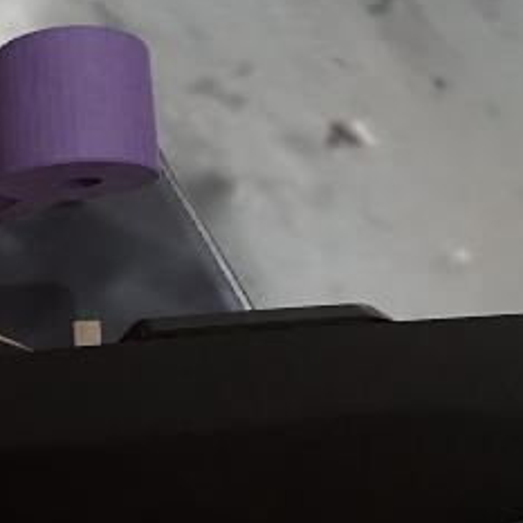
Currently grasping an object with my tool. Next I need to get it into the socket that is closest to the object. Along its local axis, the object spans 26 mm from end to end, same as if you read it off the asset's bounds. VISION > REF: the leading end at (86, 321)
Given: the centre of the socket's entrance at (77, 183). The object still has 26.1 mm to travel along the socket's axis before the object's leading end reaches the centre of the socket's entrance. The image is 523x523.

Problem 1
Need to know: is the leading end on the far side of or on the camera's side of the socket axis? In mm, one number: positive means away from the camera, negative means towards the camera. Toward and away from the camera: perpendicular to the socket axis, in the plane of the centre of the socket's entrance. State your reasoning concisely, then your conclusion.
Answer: Leading end at (86, 321), socket at (77, 183)
Gap along the axis ≈ 26.1 mm
Pushed straight in, it lands at (75, 181)
Its miss has a component of 1.9 px towards the camera
Scale that way ≈ 1.22 px/mm
Offset = 1.9 / 1.22 = 1.6 mm
Final answer: -1.6
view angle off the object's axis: 90°
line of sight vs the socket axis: 77°
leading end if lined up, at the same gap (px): (87, 321)
